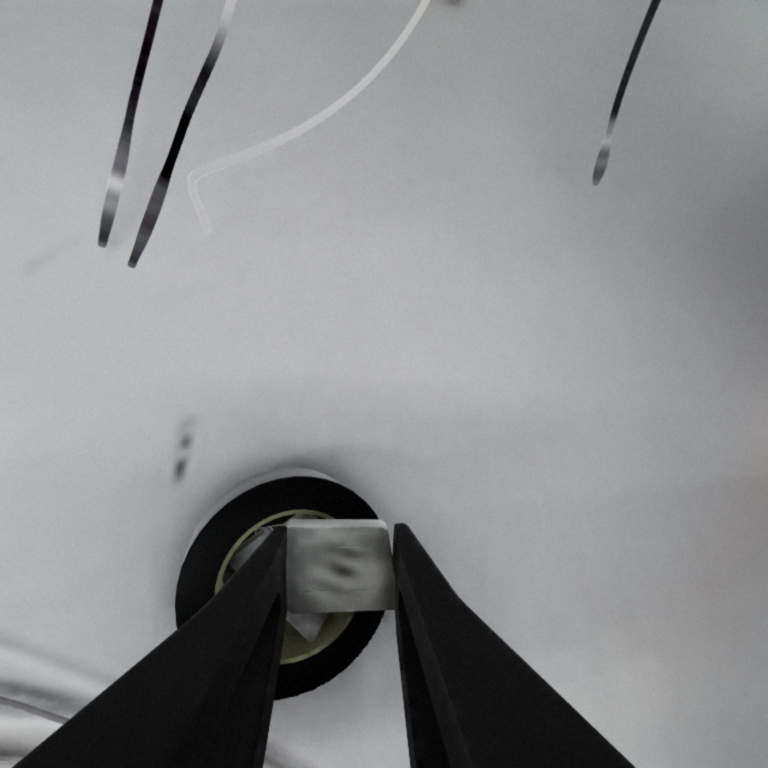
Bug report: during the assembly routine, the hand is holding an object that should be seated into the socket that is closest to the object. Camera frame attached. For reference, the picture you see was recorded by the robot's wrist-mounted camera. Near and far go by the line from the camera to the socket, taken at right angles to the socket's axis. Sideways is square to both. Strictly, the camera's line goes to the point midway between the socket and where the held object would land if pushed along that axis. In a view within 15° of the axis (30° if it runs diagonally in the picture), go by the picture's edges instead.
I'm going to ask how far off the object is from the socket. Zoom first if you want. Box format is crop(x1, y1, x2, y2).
crop(100, 350, 490, 740)
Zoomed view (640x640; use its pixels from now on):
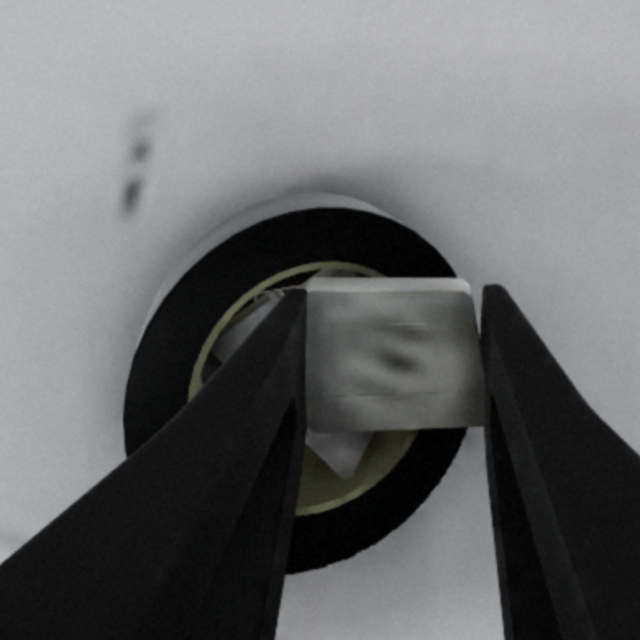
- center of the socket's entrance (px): [319, 385]
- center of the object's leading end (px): [398, 339]
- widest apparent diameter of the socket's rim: 255 px
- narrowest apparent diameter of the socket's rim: 214 px
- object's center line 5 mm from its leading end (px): [397, 350]
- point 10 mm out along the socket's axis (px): [329, 412]
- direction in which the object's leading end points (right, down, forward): [-0.07, 0.10, 0.99]
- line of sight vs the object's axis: 18°
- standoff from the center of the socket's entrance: 5.7 mm
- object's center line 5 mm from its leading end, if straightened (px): [406, 350]
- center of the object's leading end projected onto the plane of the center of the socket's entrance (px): [389, 328]
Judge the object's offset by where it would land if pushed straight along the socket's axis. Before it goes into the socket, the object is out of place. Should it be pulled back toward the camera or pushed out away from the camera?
Pushed out
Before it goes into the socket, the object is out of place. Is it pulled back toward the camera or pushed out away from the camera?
Pulled back
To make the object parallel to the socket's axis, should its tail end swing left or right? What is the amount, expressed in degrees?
15° right
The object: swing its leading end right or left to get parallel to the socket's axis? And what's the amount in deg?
15° left
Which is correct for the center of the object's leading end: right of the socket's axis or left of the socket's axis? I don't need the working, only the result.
right
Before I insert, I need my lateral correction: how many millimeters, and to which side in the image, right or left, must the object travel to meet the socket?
13.9 mm, left
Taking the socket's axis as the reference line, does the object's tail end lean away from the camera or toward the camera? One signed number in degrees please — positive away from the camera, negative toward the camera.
-9
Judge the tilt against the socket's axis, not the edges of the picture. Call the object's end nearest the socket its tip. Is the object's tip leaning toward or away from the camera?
It's leaning away from the camera.
